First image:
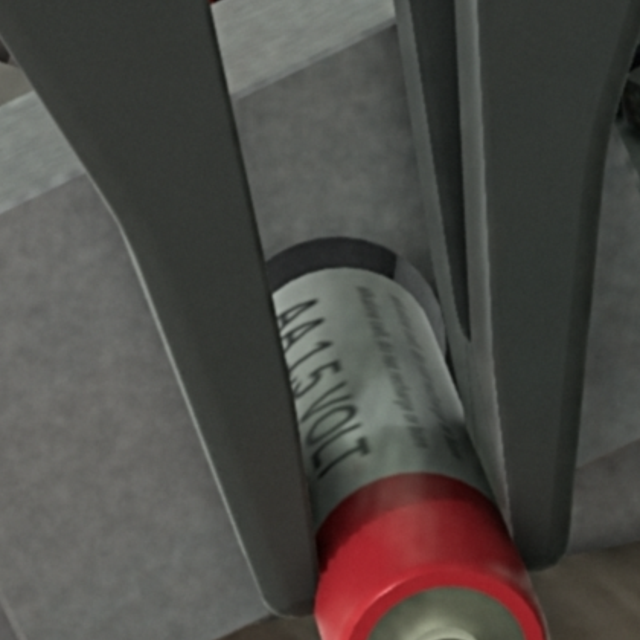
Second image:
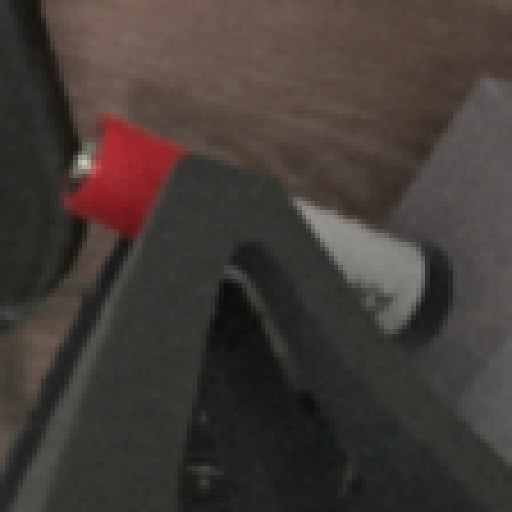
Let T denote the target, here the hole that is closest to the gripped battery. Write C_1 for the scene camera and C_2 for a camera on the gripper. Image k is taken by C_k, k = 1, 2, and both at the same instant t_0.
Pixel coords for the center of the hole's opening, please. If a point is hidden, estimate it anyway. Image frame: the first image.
[334, 345]

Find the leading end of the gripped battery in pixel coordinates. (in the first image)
[336, 354]

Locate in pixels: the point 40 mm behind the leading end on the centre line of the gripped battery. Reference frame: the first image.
[423, 602]

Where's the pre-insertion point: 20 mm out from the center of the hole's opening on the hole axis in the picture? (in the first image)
[366, 411]

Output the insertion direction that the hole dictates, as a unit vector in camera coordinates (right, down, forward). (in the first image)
[-0.04, -0.23, 0.97]

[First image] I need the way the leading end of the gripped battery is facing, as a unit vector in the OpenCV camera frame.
[-0.08, -0.40, 0.91]

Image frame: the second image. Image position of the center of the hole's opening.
[418, 296]

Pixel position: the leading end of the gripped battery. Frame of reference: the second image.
[399, 292]

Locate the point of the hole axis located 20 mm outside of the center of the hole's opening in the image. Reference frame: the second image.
[299, 270]

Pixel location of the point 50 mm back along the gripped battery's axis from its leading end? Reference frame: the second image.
[76, 156]

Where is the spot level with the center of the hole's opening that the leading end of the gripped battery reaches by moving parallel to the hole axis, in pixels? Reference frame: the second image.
[419, 296]

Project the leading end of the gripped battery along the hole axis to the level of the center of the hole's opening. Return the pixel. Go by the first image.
[330, 343]

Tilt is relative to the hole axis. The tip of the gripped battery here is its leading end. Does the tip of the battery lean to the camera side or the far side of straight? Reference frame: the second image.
It leans to the camera side, by 7°.

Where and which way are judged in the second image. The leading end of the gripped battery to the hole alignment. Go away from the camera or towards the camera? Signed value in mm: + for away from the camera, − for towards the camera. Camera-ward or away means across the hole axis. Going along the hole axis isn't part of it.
+0.3

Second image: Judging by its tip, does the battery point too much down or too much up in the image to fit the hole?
down
